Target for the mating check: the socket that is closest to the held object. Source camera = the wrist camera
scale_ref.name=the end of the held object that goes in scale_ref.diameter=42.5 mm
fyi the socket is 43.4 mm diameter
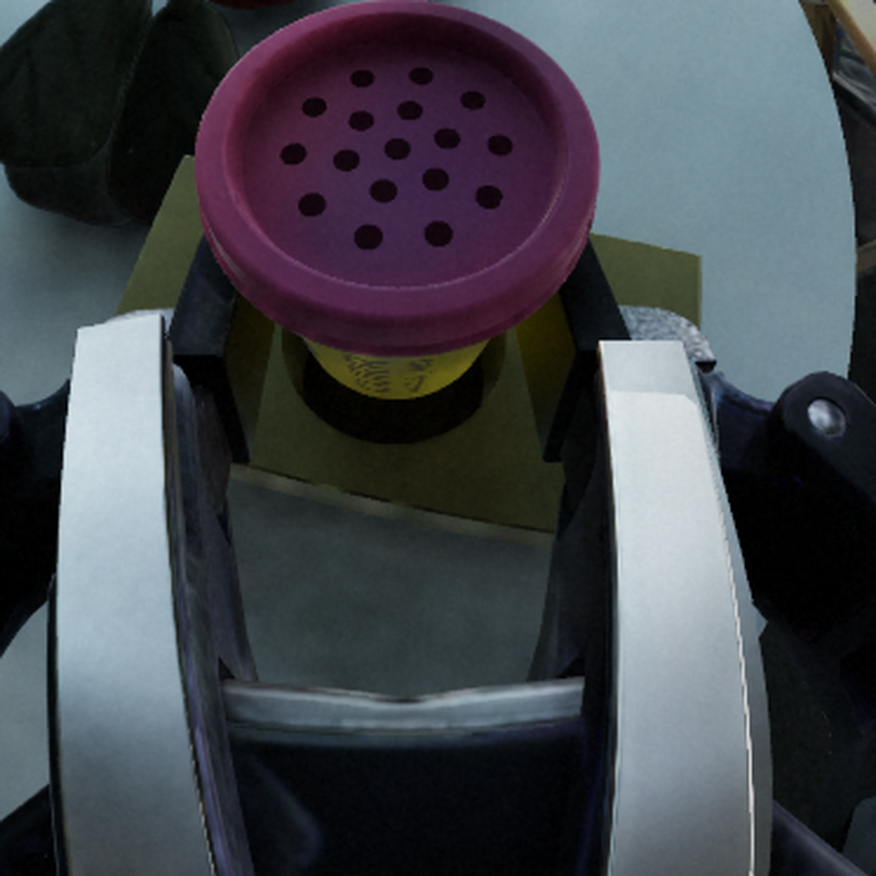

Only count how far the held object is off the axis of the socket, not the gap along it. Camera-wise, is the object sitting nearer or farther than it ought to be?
farther
